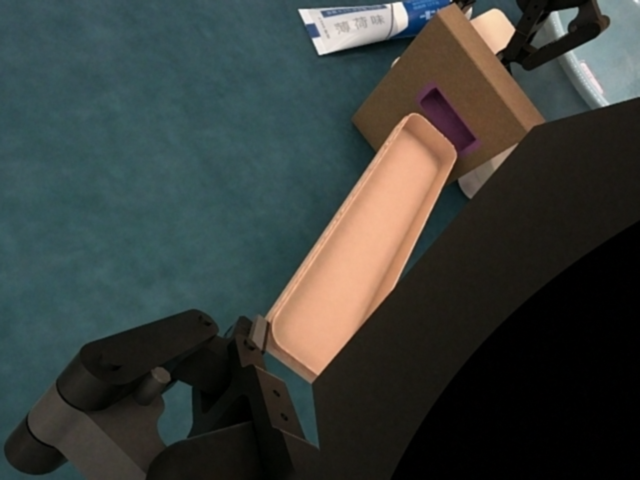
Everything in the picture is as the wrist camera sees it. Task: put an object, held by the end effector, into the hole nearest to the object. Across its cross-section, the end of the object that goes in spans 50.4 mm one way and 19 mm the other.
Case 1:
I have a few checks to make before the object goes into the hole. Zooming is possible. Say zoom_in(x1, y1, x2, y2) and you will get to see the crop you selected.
zoom_in(140, 20, 530, 410)
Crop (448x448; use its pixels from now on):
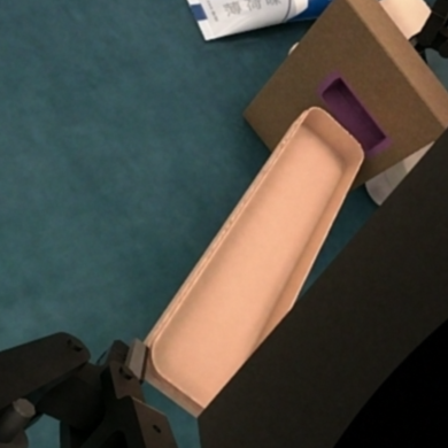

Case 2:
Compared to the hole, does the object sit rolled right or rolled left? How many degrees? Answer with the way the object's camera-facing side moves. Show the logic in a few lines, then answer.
Across its leading end, its midline runs from (312, 114) to (352, 151)
Matched to the hole, that would run from (312, 114) to (352, 151)
So it's rolled about 0°
So: 0°

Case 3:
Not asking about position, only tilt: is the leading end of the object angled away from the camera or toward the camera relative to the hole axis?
Away

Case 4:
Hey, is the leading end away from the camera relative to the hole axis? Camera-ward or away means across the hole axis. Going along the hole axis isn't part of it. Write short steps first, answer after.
Leading end at (332, 133), hole at (352, 115)
Gap along the axis ≈ 15.2 mm
Pushed straight in, it lands at (344, 123)
Its miss has a component of 10.9 px away from the camera
Scale that way ≈ 1.28 px/mm
Offset = 10.9 / 1.28 = 8.5 mm
So: Yes

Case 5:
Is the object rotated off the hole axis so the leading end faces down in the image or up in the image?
Up

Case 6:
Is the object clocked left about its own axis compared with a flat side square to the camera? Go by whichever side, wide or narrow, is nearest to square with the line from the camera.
No

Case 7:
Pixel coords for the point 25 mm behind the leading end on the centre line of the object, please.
(320, 154)

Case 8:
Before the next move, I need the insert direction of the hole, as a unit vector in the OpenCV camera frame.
[0.69, -0.55, 0.47]

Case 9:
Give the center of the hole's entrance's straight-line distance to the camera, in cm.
31.7 cm

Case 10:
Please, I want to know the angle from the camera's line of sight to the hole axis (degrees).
37
